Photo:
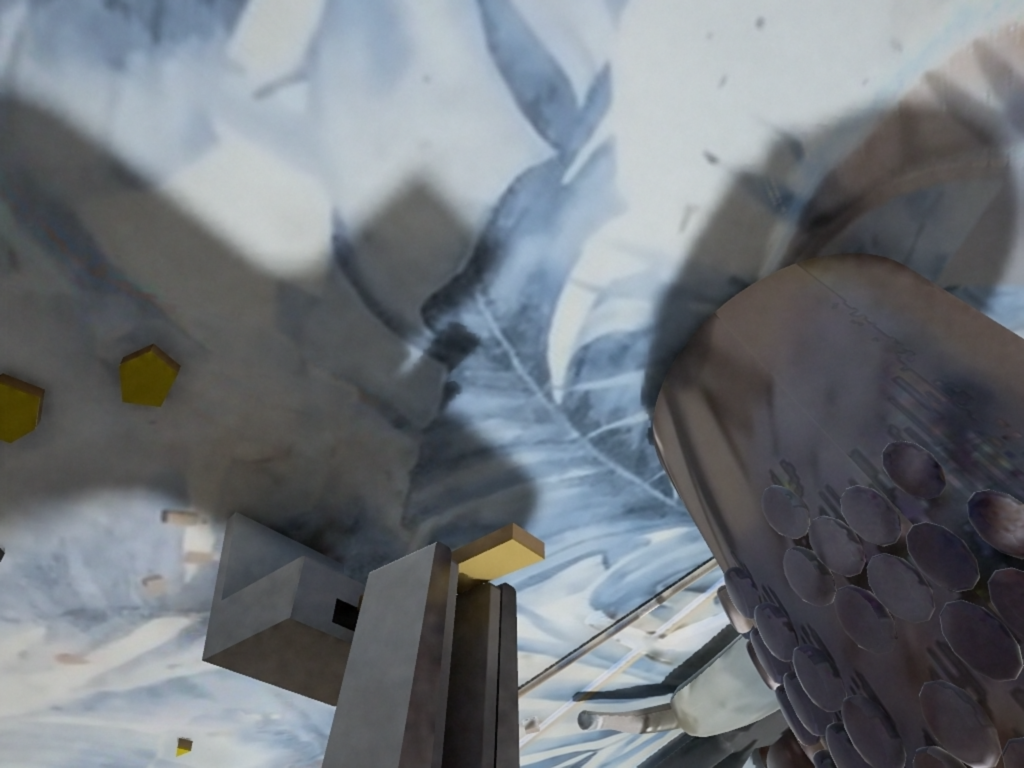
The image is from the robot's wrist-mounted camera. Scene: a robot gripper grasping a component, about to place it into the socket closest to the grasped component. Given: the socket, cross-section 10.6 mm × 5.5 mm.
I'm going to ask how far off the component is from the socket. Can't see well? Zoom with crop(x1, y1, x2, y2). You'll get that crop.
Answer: crop(300, 560, 410, 670)
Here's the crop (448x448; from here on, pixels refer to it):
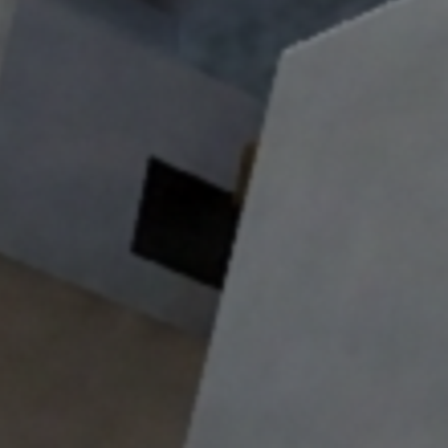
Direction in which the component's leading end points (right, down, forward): [-0.76, 0.44, 0.48]
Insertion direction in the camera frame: [-0.76, 0.46, 0.47]
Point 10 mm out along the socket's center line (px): (339, 181)
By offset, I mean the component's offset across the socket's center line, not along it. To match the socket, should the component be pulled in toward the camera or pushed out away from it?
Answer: Pulled in
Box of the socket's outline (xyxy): [129, 154, 298, 318]
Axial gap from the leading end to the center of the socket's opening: 3 mm
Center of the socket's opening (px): (217, 237)
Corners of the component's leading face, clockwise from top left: (239, 146), (347, 198), (337, 259), (227, 208)
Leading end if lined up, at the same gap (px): (249, 222)
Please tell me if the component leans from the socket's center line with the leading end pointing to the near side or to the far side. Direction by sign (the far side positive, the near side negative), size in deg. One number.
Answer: +1
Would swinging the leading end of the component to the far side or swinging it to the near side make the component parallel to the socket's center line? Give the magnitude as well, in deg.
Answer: Near side, 1 deg
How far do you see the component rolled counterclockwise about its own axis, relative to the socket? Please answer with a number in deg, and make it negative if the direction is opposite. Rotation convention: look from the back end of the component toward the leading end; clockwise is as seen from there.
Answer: 0
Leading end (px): (288, 203)
